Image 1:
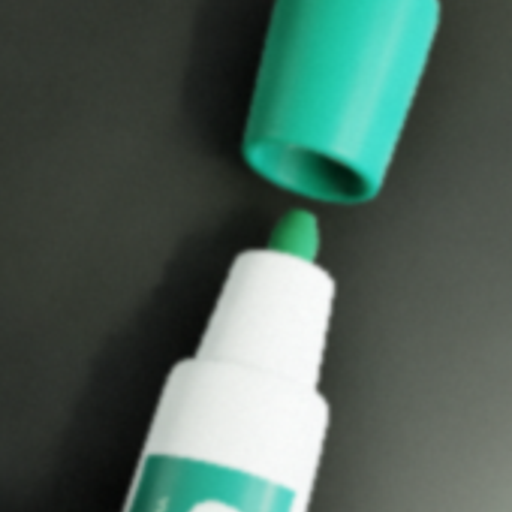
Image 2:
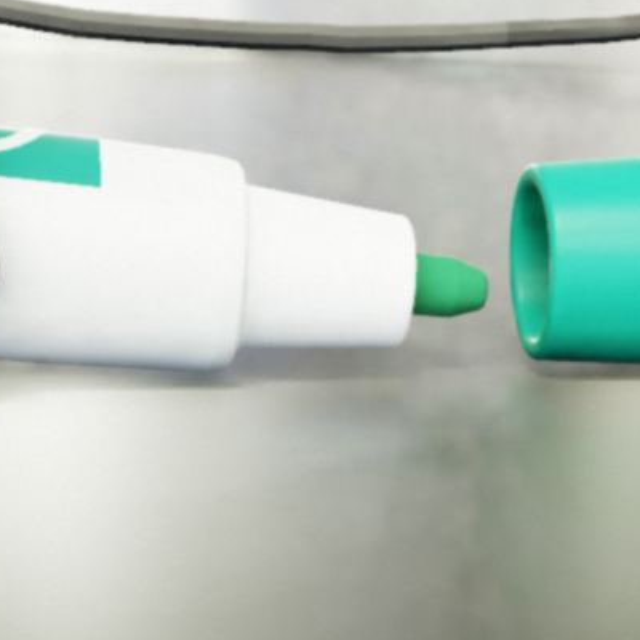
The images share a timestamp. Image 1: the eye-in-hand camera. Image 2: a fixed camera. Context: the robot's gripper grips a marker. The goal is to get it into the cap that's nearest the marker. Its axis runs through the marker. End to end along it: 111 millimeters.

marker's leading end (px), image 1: (302, 214)
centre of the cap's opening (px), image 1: (310, 173)
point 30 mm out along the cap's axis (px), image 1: (230, 431)
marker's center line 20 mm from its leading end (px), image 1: (254, 380)
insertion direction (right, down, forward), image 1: [0.25, -0.93, 0.26]
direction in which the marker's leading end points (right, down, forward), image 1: [0.22, -0.91, 0.34]
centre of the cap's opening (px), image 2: (530, 262)
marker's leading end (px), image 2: (485, 290)
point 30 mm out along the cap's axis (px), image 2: (164, 256)
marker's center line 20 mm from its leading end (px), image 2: (243, 267)
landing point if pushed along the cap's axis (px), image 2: (531, 290)
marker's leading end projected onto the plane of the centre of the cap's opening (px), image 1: (312, 181)
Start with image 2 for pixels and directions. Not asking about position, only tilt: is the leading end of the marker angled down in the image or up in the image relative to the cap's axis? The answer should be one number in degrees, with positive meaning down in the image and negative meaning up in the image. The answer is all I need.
5
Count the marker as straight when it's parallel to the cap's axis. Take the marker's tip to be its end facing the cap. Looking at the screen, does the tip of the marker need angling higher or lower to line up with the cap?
Higher
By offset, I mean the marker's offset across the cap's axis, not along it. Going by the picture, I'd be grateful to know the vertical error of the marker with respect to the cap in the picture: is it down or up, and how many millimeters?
Down, 2 mm
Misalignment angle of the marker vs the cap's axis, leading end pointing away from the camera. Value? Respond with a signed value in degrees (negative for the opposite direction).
1
